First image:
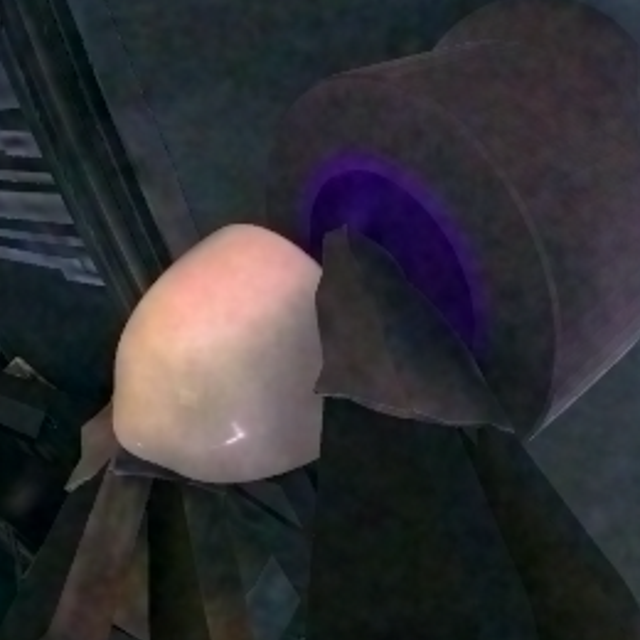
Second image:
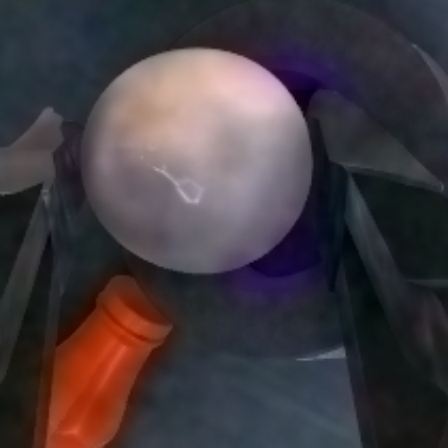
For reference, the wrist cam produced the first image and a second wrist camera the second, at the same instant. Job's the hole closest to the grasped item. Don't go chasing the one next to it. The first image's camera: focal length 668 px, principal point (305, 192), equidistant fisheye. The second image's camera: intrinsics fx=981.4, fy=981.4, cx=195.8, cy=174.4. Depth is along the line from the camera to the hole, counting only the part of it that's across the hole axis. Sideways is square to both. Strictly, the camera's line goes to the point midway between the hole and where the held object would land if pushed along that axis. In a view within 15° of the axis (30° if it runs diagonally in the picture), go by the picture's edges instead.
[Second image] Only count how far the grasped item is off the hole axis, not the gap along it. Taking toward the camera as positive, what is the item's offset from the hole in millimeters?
-4.1 mm

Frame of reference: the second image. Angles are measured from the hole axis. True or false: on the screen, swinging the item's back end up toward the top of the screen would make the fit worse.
False

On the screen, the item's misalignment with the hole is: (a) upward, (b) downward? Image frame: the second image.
(b) downward

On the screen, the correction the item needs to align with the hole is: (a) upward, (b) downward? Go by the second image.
(a) upward

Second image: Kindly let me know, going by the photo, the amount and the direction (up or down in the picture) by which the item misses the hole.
Down, 2.2 mm

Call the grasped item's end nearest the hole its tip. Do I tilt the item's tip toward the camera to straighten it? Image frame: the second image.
Yes.

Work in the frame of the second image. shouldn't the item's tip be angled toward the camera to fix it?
yes

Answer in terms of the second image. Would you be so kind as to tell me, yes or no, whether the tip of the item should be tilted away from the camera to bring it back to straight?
No
